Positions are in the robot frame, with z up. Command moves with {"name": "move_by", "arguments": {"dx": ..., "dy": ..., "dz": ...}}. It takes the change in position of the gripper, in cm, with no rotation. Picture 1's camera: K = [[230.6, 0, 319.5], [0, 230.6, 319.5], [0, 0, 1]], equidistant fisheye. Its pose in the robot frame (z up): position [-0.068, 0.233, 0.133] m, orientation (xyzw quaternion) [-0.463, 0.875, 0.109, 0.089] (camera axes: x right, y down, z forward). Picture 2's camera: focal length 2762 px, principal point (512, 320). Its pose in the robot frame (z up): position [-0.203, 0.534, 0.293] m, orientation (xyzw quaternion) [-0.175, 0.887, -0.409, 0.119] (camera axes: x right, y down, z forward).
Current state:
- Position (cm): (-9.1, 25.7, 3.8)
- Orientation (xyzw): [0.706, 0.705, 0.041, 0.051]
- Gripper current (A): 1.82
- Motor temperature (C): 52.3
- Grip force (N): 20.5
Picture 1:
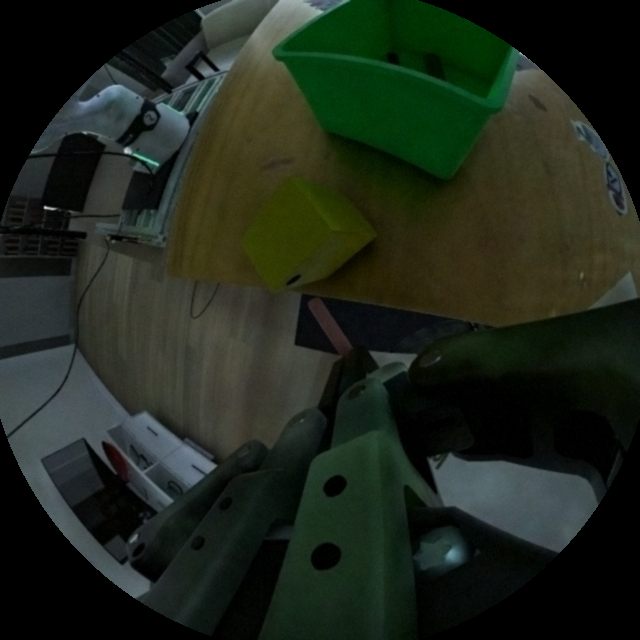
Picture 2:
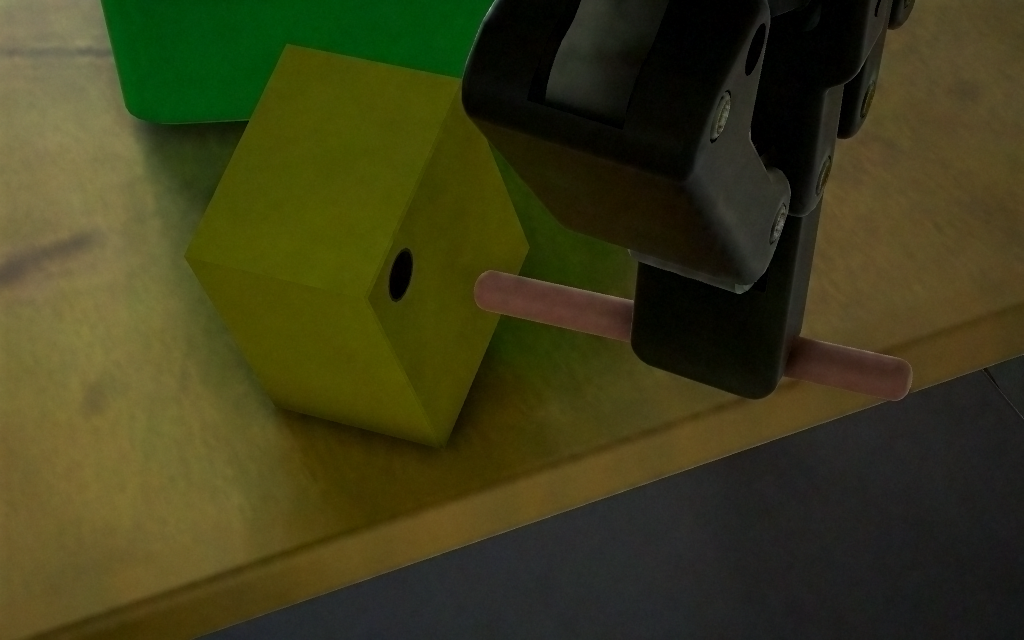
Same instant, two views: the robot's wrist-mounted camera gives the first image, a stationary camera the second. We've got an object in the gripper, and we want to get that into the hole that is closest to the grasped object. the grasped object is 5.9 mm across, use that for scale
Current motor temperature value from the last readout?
52.3 C
